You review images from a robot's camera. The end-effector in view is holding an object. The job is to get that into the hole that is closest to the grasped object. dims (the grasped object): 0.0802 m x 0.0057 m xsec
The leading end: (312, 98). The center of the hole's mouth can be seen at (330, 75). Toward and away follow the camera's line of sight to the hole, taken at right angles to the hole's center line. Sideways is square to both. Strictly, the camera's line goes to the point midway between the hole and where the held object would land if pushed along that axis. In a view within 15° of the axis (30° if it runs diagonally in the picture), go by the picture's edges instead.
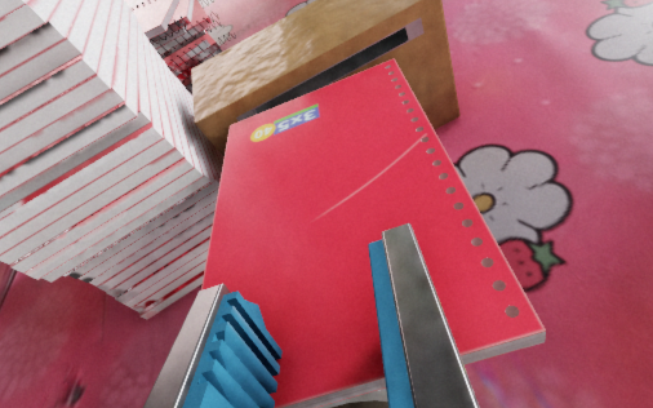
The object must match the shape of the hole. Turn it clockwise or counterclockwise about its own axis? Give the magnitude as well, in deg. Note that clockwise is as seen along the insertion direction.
Counterclockwise, 2°
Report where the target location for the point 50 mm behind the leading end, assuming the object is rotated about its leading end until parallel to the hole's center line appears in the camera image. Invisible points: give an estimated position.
(345, 161)
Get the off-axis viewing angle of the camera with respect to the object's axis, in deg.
27°
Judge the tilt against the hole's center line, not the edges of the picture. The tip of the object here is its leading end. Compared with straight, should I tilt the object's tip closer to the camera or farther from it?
Closer to the camera.
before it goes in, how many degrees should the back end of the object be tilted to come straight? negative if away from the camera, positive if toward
-5°
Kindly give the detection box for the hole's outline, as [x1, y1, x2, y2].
[251, 27, 408, 121]
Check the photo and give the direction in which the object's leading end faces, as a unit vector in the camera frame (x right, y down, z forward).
[-0.15, -0.70, 0.70]
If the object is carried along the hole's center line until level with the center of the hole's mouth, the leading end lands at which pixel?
(306, 87)
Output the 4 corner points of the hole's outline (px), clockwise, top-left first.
(251, 110), (405, 27), (408, 40), (259, 121)
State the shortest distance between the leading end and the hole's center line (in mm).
12.9 mm
